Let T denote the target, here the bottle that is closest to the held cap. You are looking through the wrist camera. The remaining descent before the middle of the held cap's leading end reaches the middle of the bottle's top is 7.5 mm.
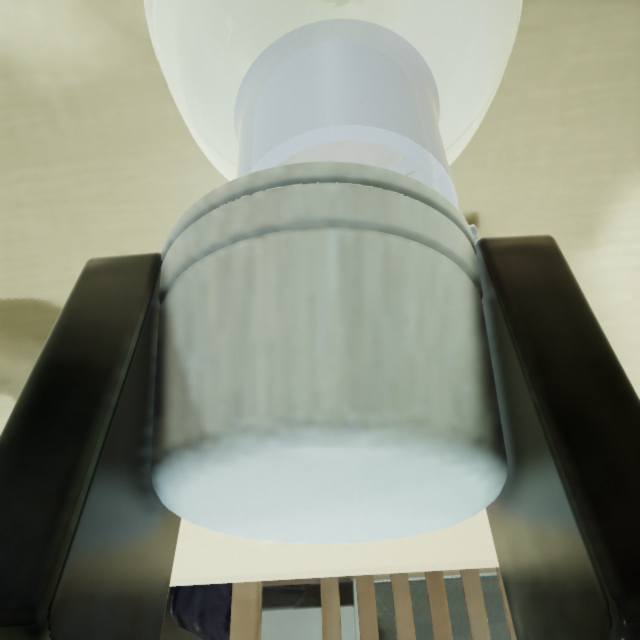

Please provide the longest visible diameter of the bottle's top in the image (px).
226
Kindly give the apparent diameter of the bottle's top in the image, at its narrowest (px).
182
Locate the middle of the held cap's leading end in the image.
(317, 271)
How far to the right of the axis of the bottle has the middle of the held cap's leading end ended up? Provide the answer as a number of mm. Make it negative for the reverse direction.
-3.3
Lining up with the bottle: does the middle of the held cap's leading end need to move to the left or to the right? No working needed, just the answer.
Right
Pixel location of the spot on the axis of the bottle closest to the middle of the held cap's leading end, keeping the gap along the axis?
(350, 272)
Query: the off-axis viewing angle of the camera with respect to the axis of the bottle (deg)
37
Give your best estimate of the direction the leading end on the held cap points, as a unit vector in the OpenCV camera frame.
[-0.02, -0.85, 0.53]
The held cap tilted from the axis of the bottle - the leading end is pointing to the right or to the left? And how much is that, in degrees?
0°
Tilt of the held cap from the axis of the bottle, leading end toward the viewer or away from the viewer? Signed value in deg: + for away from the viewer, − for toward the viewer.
-12
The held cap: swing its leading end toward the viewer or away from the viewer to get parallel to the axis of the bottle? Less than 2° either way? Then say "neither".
Away
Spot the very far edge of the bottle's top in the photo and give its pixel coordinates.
(348, 308)
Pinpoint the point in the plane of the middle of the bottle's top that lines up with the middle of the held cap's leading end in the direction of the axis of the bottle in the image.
(316, 226)
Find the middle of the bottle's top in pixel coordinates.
(347, 228)
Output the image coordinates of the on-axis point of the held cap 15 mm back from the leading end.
(320, 406)
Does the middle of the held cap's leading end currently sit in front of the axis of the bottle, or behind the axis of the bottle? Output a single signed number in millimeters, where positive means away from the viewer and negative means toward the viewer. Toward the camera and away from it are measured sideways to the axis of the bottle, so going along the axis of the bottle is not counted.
-0.4
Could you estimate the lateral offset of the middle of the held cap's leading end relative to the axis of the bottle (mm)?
3.4
